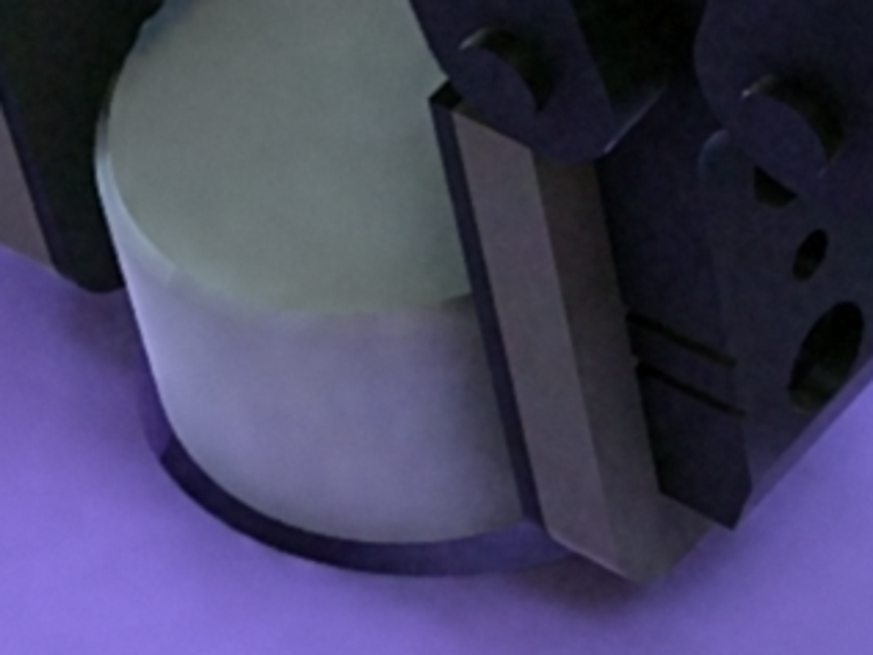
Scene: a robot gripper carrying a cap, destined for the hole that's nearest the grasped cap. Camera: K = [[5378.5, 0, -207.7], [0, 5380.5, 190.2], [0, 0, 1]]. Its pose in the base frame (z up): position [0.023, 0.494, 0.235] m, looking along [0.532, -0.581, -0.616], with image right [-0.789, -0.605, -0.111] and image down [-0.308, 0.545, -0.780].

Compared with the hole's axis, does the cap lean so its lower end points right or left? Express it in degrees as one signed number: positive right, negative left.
+7
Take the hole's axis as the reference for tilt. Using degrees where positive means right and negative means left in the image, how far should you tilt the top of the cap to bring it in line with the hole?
7°
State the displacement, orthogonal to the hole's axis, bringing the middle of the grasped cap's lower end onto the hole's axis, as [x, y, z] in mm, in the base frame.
[-0.1, 0.0, 0.0]
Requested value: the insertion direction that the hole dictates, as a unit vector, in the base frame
[0.00, 0.00, -1.00]
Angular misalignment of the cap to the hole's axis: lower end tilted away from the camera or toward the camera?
away
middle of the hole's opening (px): (444, 359)
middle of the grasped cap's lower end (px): (440, 309)
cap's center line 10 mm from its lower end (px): (412, 193)
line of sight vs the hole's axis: 50°
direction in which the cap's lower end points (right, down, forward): [0.24, 0.67, 0.70]
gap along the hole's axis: 3.8 mm
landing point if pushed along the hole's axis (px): (442, 359)
